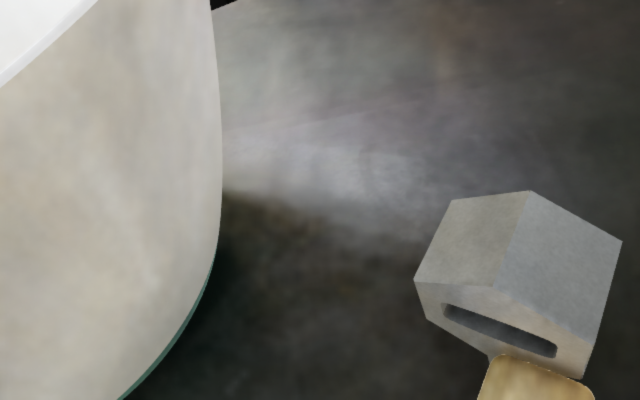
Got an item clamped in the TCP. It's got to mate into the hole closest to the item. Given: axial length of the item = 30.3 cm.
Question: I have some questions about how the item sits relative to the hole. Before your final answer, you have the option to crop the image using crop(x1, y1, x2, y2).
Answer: crop(280, 40, 640, 400)
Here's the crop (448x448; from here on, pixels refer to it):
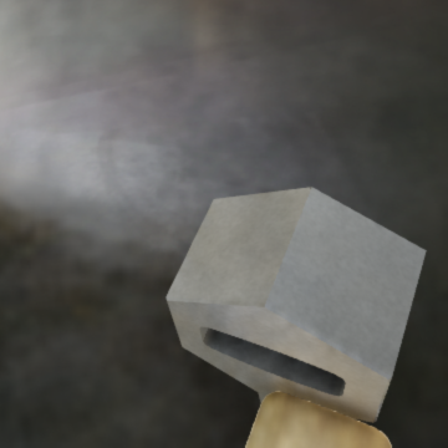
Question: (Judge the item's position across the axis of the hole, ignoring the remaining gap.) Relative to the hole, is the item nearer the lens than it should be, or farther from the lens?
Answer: Farther
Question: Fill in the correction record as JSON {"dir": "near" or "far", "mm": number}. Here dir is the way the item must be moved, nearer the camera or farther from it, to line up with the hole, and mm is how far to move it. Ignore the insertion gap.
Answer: {"dir": "near", "mm": 13}
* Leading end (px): (327, 412)
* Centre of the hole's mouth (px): (268, 360)
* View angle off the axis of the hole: 69°
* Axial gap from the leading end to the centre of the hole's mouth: 0.1 cm
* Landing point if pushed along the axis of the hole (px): (328, 408)
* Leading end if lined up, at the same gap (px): (266, 364)
